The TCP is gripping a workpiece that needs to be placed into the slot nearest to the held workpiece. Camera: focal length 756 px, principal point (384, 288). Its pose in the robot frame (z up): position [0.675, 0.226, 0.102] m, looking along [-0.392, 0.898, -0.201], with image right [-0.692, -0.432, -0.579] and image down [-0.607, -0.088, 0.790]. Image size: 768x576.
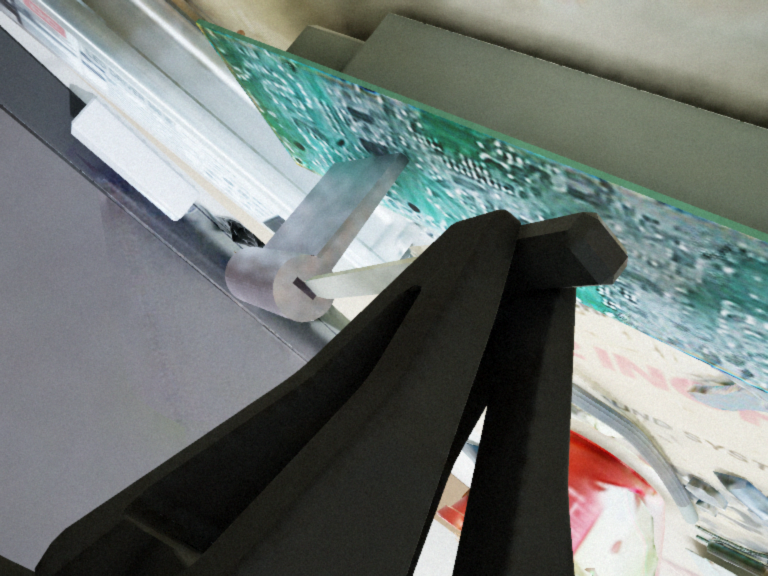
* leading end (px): (311, 289)
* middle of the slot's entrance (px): (305, 288)
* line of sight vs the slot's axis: 20°
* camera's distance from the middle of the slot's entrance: 19.7 cm
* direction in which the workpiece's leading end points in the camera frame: [-0.40, 0.05, 0.91]
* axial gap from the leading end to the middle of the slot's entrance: 3 mm
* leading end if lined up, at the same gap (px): (309, 289)
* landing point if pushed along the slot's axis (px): (307, 288)
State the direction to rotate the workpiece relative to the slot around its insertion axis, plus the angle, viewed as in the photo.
counterclockwise, 7°
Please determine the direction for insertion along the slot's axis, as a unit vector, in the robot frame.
[0.00, 1.00, 0.00]
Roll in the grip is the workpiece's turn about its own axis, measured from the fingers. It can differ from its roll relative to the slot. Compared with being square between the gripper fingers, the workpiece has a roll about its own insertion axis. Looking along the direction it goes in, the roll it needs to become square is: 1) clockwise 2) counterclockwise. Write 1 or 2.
2
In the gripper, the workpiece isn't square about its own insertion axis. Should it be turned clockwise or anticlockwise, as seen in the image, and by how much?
anticlockwise, 11°
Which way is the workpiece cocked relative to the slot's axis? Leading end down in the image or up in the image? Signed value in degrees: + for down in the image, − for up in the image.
7
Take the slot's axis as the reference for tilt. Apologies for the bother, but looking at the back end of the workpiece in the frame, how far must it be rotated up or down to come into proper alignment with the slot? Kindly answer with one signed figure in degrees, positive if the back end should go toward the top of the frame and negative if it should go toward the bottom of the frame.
-7°
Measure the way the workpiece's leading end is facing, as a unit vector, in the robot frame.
[-0.11, 0.99, 0.09]
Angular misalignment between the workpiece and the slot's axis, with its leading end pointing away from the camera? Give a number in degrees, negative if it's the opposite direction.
4
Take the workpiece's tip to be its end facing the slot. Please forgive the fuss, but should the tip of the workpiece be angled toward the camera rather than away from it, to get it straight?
Yes
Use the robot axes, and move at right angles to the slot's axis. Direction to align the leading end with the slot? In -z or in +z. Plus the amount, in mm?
0 mm
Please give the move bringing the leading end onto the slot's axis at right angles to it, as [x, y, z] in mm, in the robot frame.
[0.3, 0.0, 0.4]
